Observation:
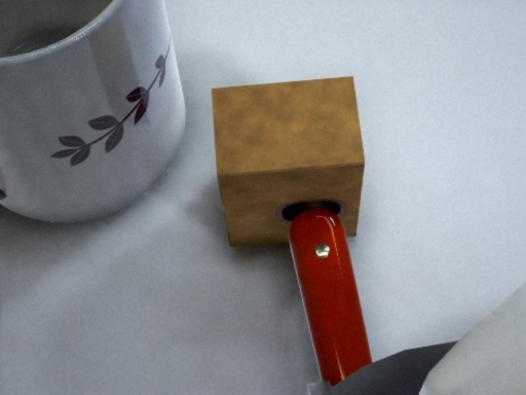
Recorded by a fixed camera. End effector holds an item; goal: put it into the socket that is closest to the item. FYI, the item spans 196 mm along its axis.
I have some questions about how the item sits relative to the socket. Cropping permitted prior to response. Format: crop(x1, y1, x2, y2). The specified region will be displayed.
crop(210, 165, 440, 395)
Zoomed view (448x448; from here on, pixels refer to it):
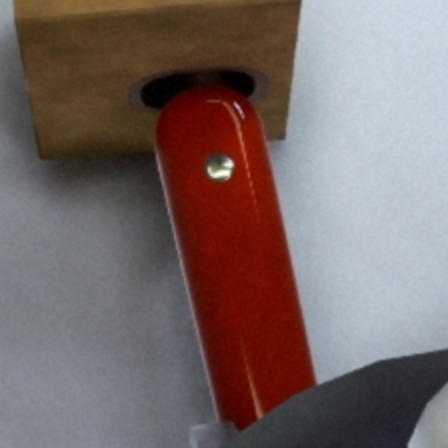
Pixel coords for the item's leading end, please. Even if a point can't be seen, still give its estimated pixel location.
(198, 91)
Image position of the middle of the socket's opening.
(197, 90)
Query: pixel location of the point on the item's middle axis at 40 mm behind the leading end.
(249, 320)
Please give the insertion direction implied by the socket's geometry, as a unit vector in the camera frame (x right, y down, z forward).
[-0.08, -0.90, 0.44]
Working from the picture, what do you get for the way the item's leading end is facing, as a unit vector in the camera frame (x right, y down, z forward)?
[-0.17, -0.88, 0.45]
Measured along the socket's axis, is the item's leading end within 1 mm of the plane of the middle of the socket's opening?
Yes
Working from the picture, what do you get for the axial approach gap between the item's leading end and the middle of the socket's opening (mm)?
0.1 mm
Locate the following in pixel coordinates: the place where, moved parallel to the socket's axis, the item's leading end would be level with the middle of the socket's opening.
(198, 91)
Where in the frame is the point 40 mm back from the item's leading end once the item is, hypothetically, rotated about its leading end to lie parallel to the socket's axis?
(224, 325)
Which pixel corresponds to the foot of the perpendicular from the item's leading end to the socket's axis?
(198, 91)
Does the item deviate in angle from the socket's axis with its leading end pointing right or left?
Left
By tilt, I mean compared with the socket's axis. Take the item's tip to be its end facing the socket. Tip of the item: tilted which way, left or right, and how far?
6° to the left
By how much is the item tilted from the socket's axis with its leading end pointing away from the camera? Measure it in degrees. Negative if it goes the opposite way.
0
